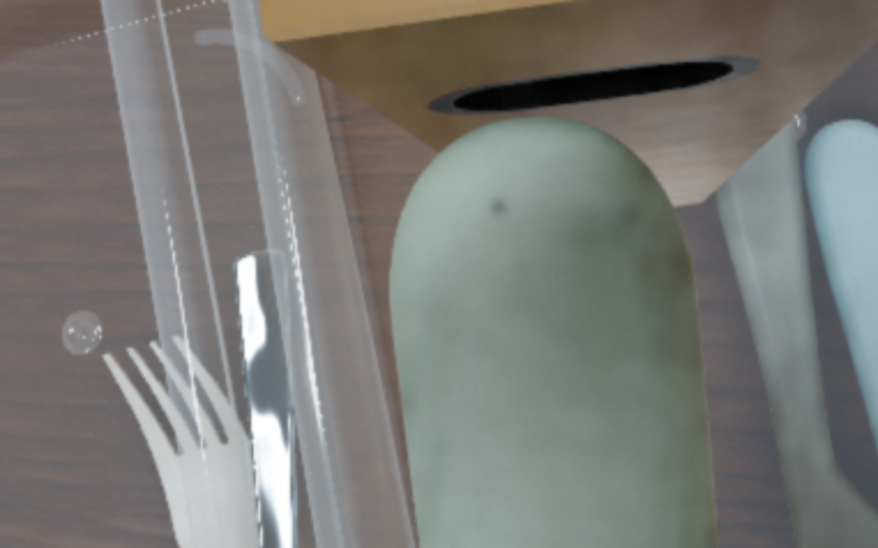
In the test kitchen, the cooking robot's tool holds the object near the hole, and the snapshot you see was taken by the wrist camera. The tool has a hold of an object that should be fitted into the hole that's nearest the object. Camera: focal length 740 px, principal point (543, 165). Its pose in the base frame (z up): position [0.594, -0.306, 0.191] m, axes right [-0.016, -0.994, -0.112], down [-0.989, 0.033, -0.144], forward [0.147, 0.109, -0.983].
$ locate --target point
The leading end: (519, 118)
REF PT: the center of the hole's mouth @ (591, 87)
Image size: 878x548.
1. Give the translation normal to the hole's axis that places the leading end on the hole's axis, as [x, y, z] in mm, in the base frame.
[0.5, -5.6, -5.0]
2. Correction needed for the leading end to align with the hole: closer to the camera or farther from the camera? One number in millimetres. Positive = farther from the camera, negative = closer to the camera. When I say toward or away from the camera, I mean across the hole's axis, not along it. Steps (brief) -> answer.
Leading end at (519, 118), hole at (591, 87)
Gap along the axis ≈ 3.0 mm
Pushed straight in, it lands at (515, 81)
Its miss has a component of 15.1 px closer to the camera
Scale that way ≈ 3.27 px/mm
Offset = 15.1 / 3.27 = 4.6 mm
Answer: 4.6
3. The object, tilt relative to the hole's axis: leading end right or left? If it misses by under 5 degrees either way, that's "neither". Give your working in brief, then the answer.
Leading end at (519, 118)
20 mm back along its center line: (549, 388)
If it were straight, that would be at (547, 388)
The difference has a component of 1.8 px right
At about 13.88 px/mm, that's 1.8 / 13.88 = 0.1 mm
Its back end leans asin(0.1 / 20) = 0° that way
Answer: neither
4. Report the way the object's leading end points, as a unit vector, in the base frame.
[1.00, 0.10, -0.01]
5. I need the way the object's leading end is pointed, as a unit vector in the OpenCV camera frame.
[-0.11, -0.98, 0.16]
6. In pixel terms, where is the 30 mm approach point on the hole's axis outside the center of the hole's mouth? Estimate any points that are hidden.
(636, 466)
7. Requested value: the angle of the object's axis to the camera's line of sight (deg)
77
